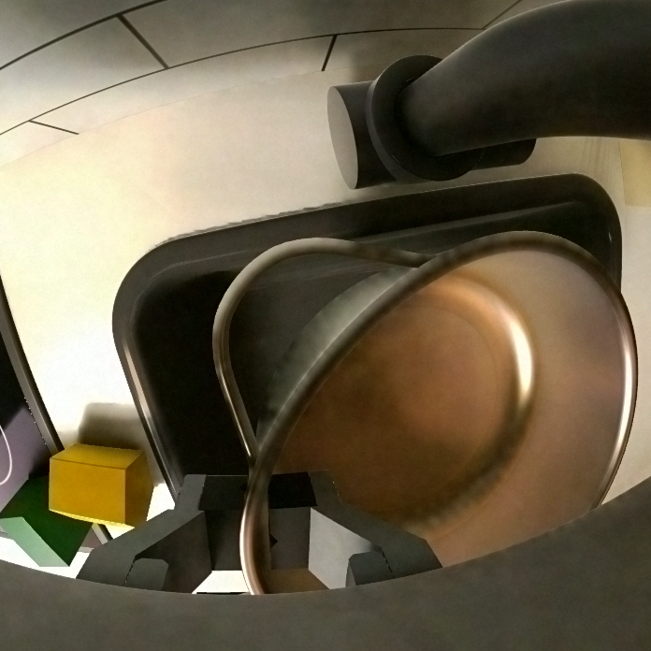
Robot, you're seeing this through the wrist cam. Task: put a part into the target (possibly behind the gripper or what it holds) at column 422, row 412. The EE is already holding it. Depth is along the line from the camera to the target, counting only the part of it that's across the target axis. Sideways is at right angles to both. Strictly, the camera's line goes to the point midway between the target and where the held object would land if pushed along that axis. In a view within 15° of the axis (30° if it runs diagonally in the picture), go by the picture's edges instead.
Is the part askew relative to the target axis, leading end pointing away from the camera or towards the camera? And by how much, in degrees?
3 degrees away

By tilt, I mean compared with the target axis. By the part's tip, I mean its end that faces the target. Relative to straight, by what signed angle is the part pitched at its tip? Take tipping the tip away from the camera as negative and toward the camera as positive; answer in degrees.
-3°

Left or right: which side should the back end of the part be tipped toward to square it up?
Left

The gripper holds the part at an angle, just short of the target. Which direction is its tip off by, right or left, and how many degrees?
Left, 12 degrees

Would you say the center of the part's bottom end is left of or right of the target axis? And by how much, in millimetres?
5.9 mm left

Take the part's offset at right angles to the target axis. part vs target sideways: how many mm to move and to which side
5.9 mm, right

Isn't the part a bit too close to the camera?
Yes

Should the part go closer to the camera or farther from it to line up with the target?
Farther

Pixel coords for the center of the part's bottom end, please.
(408, 418)

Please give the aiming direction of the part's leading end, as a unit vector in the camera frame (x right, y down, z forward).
[-0.06, -0.07, 1.00]

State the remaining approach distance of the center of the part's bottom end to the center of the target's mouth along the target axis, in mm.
26.4 mm

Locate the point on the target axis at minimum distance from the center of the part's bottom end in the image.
(444, 447)

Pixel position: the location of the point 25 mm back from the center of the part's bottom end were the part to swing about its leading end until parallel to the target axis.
(431, 462)

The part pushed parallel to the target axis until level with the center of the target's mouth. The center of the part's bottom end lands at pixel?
(389, 383)

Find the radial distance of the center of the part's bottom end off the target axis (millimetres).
22.7
